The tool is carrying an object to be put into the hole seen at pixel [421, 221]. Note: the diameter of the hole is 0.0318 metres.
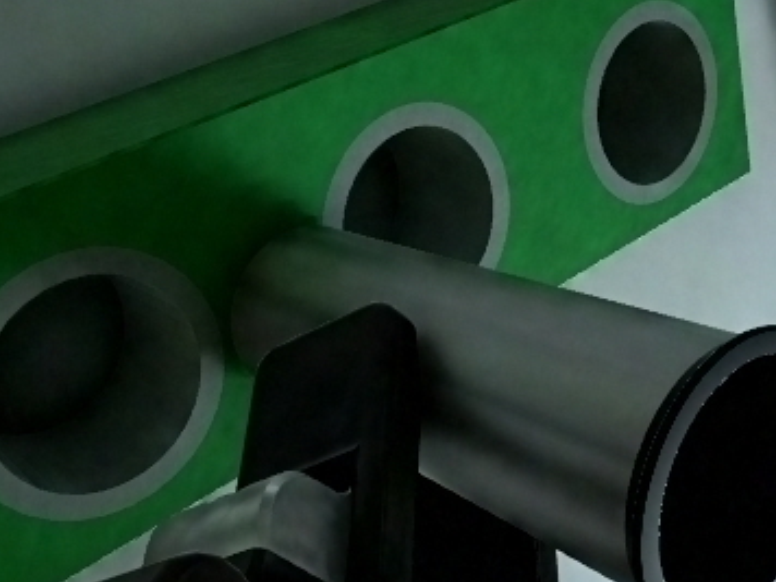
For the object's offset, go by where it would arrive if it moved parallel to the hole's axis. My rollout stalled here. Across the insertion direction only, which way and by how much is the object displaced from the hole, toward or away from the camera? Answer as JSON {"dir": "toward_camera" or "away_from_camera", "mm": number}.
{"dir": "toward_camera", "mm": 18}

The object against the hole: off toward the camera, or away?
toward the camera

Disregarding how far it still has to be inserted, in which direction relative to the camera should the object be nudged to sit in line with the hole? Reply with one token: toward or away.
away

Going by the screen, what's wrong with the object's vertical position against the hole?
It's low

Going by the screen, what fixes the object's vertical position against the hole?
Bring it higher

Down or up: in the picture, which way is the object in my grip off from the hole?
down
